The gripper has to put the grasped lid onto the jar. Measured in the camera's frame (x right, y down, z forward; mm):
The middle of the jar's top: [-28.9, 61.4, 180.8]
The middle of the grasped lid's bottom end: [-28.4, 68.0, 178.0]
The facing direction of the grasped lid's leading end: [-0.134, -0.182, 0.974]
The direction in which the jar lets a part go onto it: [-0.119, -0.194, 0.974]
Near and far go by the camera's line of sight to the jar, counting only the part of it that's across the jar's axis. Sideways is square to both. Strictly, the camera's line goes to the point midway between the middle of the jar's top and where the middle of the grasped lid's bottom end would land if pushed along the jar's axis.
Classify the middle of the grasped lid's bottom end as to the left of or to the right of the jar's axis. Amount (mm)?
0.5 mm right
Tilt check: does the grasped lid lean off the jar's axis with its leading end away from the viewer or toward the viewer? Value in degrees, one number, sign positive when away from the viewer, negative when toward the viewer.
1
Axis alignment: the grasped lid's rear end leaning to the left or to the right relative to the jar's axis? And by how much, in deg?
1° right
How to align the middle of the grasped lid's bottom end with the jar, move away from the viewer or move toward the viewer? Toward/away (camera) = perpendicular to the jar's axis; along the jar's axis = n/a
Toward
